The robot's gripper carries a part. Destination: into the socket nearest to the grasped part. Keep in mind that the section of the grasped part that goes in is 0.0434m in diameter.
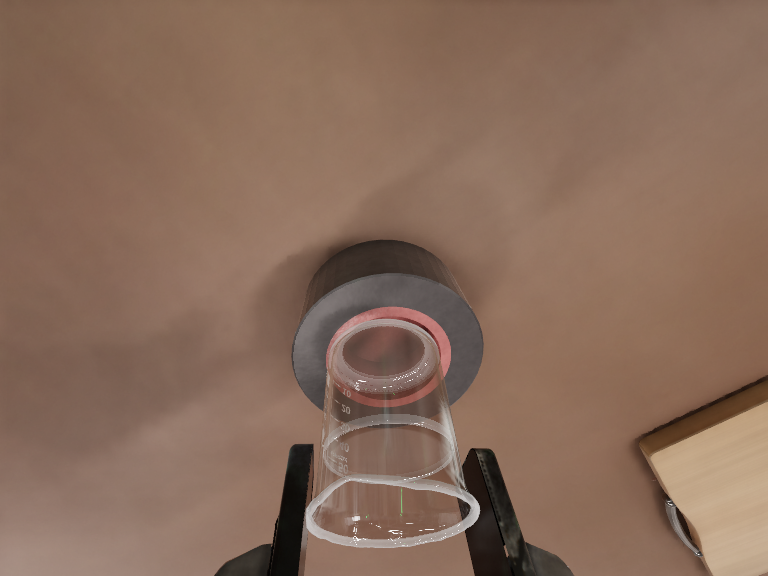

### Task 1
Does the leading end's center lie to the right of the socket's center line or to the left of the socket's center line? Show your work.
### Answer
Leading end at [383, 351], socket at [389, 360]
Gap along the axis ≈ 4.4 mm
Pushed straight in, it lands at [383, 344]
Its miss has a component of 4.1 px to the left
Scale that way ≈ 2.38 px/mm
Offset = 4.1 / 2.38 = 1.7 mm
So: Left
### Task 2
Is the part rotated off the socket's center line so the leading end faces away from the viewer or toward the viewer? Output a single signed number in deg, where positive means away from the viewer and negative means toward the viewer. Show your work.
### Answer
If it were straight, the part would be seen about 37° from end-on
It's seen about 51° from end-on
Its tail end leans 51 - 37 = 14° away from the viewer, so its leading end points toward the viewer
So: -14
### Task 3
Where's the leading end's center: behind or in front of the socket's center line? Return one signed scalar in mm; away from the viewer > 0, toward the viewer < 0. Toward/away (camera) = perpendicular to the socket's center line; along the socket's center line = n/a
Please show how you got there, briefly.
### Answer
Leading end at [383, 351], socket at [389, 360]
Gap along the axis ≈ 4.4 mm
Pushed straight in, it lands at [383, 344]
Its miss has a component of 17.0 px toward the viewer
Scale that way ≈ 1.92 px/mm
Offset = 17.0 / 1.92 = 8.9 mm
So: -8.9
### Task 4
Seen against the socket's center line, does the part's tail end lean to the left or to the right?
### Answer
Left
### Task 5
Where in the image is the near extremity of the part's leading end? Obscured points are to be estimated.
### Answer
[378, 316]
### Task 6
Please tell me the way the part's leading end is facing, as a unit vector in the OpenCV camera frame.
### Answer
[-0.04, -0.65, 0.76]
